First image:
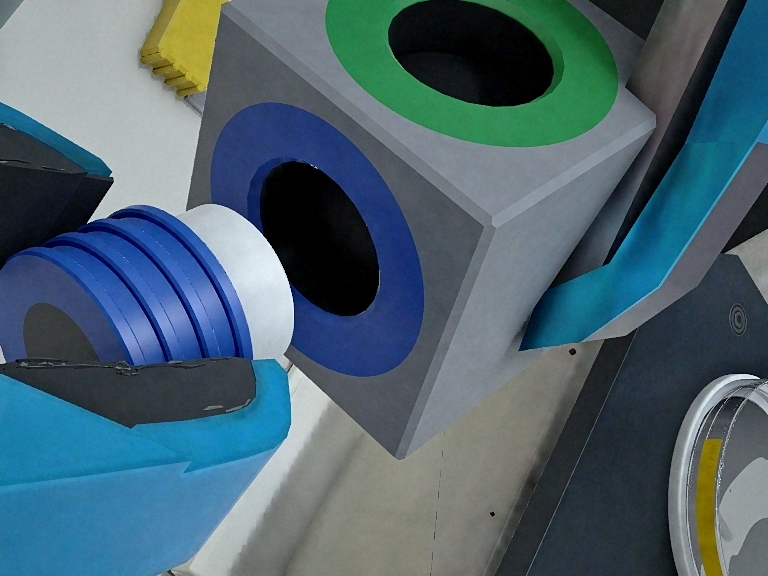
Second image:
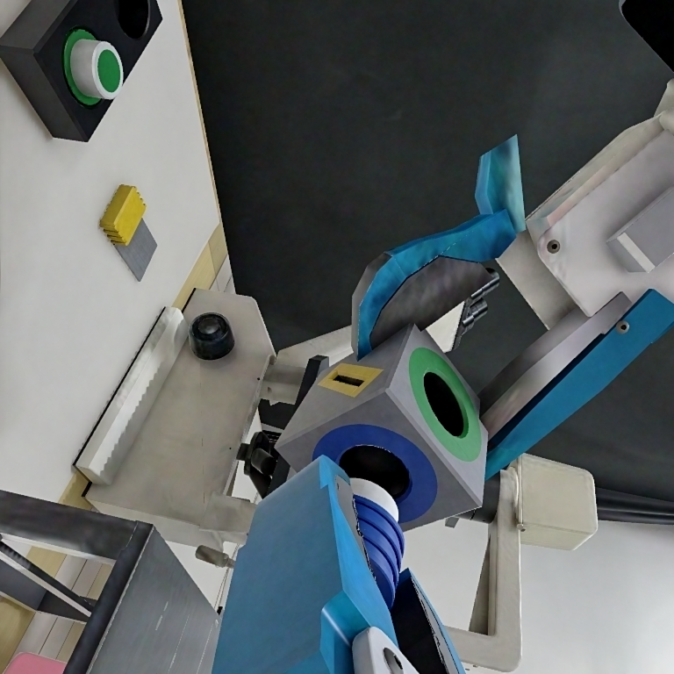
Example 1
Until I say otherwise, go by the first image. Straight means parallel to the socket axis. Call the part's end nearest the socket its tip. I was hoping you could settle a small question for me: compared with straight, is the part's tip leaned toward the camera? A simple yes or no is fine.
No

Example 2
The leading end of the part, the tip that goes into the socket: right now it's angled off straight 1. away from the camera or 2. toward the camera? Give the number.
1

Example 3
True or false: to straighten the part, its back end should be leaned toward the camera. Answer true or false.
false

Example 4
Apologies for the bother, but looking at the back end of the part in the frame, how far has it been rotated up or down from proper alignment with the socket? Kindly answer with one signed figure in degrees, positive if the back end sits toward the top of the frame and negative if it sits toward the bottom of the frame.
+3°
